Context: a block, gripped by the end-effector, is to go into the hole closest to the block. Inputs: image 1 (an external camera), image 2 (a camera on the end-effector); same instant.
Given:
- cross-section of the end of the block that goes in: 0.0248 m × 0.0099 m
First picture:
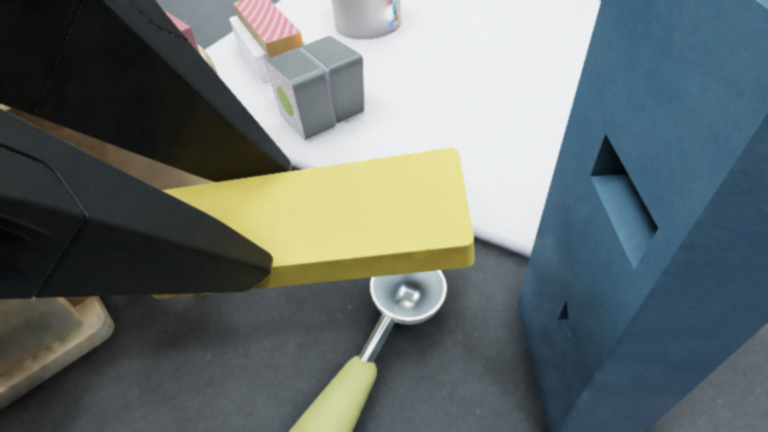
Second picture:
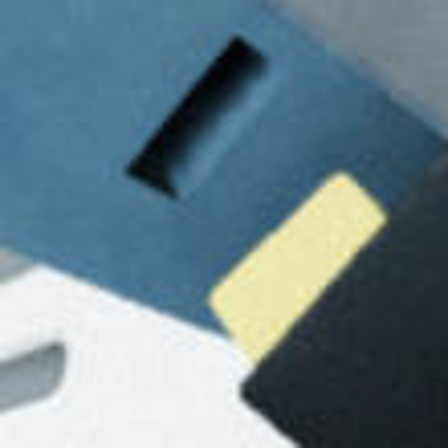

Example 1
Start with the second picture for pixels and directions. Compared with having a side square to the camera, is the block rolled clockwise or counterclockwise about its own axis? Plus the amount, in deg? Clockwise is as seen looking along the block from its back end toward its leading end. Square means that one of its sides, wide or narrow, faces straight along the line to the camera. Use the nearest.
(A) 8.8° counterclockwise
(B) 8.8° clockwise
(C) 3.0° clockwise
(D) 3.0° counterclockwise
A
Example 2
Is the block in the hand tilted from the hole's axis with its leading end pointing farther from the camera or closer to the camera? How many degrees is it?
closer, 7.0°
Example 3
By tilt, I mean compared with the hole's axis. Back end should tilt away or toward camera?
toward
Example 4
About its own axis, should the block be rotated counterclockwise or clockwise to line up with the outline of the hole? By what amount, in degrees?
counterclockwise, 9.9°
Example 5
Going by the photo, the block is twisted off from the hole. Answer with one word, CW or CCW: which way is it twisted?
CW
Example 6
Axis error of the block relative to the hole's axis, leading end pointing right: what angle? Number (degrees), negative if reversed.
-1.5
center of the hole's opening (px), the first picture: [619, 198]
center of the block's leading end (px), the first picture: [467, 204]
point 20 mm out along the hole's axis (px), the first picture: [523, 203]
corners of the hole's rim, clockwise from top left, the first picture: [605, 133], [658, 228], [634, 270], [590, 176]
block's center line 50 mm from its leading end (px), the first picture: [249, 232]
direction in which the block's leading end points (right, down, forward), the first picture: [0.98, -0.13, -0.15]
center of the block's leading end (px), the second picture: [290, 245]
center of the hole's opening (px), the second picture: [207, 122]
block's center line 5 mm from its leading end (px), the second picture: [309, 270]
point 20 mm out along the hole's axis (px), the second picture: [257, 195]
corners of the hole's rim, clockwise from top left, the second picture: [235, 34], [290, 72], [182, 202], [123, 172]
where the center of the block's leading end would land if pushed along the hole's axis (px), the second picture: [204, 122]
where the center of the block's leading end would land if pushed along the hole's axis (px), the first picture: [619, 196]
